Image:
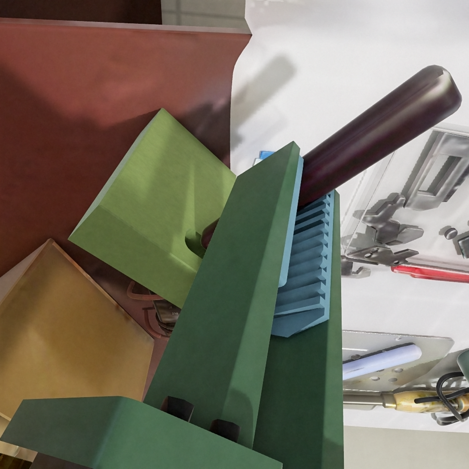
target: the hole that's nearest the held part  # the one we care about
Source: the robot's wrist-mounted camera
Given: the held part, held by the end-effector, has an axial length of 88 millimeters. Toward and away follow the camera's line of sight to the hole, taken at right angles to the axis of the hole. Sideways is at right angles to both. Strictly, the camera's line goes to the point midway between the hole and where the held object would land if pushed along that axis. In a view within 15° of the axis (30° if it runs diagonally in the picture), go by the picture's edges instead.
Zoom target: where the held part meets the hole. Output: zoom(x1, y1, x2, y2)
zoom(160, 190, 260, 290)
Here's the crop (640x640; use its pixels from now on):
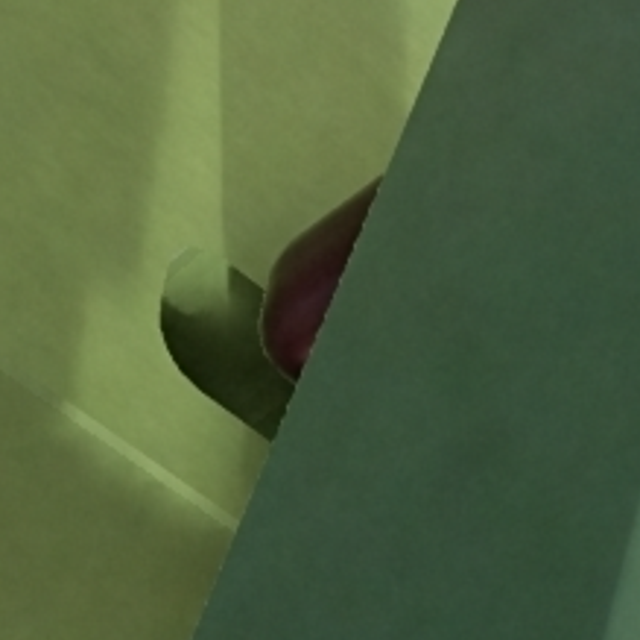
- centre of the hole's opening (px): (256, 355)
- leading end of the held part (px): (317, 365)
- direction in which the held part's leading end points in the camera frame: [-0.73, 0.49, 0.48]
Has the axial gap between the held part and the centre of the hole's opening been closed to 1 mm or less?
yes
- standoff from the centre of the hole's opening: 0.6 mm
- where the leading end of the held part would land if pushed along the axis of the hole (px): (310, 371)
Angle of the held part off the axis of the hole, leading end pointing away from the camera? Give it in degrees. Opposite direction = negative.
1
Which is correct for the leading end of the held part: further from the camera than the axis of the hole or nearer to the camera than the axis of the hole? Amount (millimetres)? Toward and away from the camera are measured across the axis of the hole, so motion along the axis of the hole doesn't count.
3.5 mm further
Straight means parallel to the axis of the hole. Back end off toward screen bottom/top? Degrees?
Toward screen bottom, 2°
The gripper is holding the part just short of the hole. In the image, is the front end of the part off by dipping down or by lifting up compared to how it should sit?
up
